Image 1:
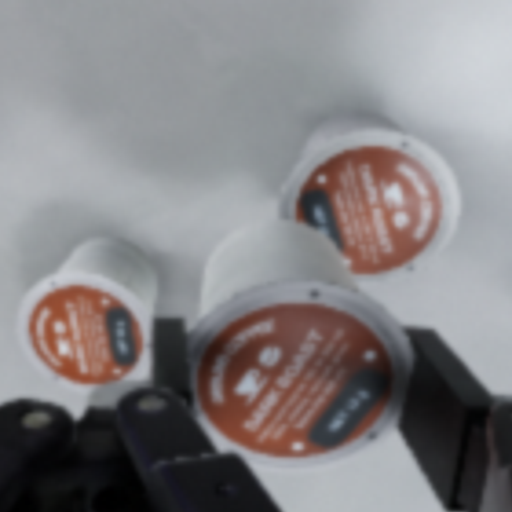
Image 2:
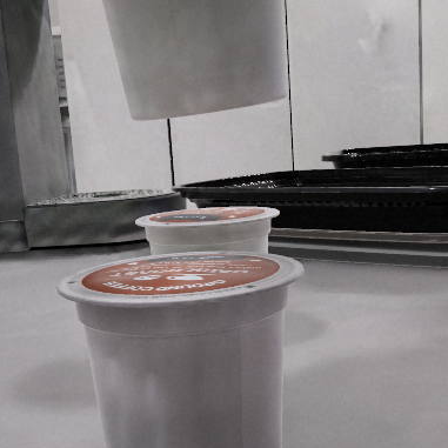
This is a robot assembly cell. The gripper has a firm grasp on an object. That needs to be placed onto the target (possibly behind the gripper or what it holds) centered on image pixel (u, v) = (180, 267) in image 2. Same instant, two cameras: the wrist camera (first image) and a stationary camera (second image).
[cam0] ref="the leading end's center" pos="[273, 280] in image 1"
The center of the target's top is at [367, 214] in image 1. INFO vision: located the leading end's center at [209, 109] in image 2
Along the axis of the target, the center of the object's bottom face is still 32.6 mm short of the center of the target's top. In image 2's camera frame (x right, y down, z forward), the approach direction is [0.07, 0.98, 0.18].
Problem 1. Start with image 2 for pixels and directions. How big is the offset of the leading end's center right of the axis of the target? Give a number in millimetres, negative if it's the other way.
8.9

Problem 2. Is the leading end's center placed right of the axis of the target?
Yes

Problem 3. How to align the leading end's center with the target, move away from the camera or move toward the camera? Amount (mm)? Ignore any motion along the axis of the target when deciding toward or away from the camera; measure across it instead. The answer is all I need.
Toward, 25.0 mm

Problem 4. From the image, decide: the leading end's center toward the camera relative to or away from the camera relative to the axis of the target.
Away

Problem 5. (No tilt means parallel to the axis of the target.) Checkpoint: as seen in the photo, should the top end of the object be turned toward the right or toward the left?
right

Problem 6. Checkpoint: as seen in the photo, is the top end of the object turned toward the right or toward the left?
left

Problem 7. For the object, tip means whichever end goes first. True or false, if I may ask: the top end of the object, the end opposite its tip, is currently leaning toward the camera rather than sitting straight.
True

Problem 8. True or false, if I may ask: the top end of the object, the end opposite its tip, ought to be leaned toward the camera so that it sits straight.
False
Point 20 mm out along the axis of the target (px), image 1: [373, 242]
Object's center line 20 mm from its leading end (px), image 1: [281, 321]
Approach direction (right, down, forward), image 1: [0.22, -0.44, 0.87]
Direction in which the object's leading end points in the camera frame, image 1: [0.10, -0.46, 0.88]
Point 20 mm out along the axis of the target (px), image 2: [173, 170]
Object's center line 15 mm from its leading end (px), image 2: [199, 42]
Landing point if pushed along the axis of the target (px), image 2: [219, 245]
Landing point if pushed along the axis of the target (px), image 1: [276, 230]

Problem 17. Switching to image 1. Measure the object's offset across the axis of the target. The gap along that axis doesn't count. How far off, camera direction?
2.8 mm too far from the camera.
